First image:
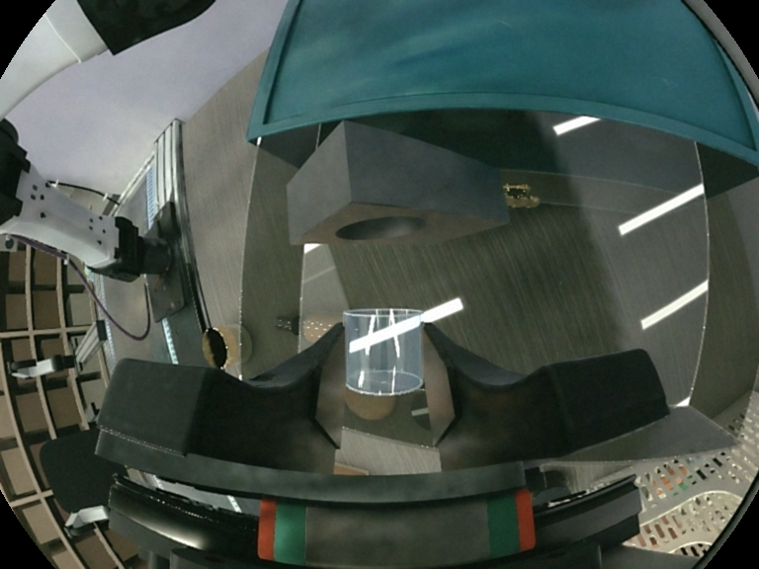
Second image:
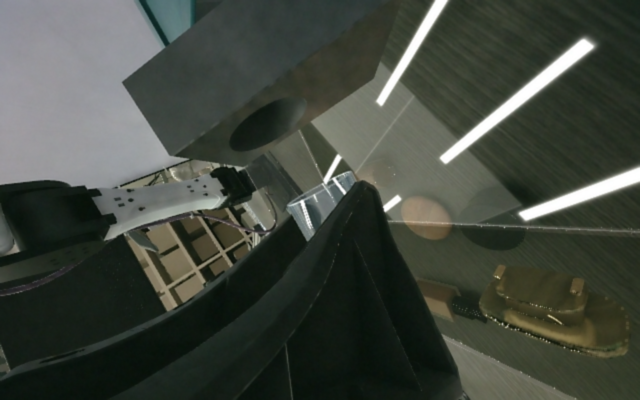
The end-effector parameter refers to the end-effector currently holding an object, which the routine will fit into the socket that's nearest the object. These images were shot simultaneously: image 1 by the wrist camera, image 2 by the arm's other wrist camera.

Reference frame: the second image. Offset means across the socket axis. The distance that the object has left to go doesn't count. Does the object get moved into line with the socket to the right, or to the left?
left
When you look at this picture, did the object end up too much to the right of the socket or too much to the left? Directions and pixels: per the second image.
right
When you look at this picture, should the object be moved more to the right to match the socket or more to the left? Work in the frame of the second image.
left
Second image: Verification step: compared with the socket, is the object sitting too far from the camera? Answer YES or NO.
YES
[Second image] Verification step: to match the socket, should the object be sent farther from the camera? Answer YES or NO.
NO
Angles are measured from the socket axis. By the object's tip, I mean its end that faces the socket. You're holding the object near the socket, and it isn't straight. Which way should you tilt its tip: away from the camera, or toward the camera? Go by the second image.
away
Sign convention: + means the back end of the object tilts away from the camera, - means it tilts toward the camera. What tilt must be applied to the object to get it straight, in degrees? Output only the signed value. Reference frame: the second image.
-6
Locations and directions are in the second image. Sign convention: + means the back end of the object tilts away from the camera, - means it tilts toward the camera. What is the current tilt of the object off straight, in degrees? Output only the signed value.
+6
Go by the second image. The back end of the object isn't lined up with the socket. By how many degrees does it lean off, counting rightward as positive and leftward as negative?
-4°
